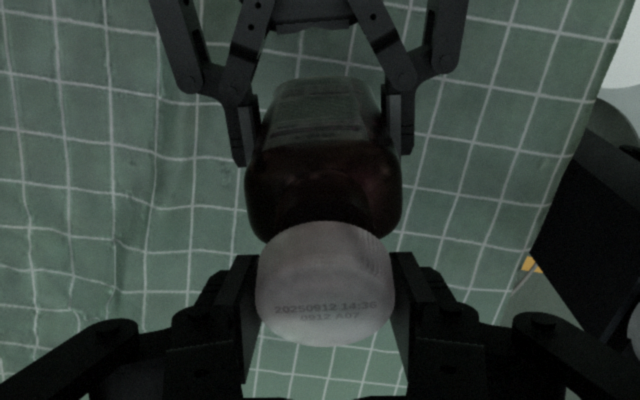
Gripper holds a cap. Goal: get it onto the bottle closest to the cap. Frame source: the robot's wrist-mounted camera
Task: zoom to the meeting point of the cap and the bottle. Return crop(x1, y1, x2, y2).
crop(190, 130, 410, 350)
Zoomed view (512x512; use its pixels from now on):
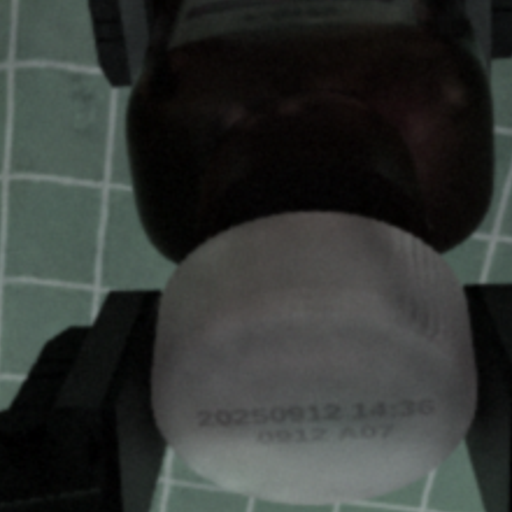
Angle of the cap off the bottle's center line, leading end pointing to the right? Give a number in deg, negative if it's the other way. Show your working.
Leading end at [312, 322]
10 mm back along its center line: [313, 381]
If it were straight, that would be at [313, 367]
The difference has a component of 0.3 px to the right
At about 7.85 px/mm, that's 0.3 / 7.85 = 0.0 mm
Its rear end leans asin(0.0 / 10) = 0° that way
Answer: 0
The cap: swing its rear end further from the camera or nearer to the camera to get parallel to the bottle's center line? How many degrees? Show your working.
If it were straight, the cap would be seen about 34° from end-on
It's seen about 48° from end-on
Its rear end leans 48 - 34 = 14° further from the camera, so its leading end points nearer to the camera
Answer: Nearer, 14°
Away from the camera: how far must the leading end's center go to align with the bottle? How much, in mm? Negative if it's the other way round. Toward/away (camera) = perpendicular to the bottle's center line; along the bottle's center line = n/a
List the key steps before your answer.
Leading end at [312, 322], bottle at [312, 267]
Gap along the axis ≈ 9.3 mm
Pushed straight on, it lands at [312, 284]
Its miss has a component of 17.3 px further from the camera
Scale that way ≈ 6.02 px/mm
Offset = 17.3 / 6.02 = 2.9 mm
Answer: -2.9
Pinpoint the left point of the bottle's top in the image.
[189, 269]
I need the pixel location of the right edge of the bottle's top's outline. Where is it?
[436, 266]
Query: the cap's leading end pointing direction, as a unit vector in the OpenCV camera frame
[-0.01, -0.65, 0.76]
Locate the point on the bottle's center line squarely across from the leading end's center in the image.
[313, 304]
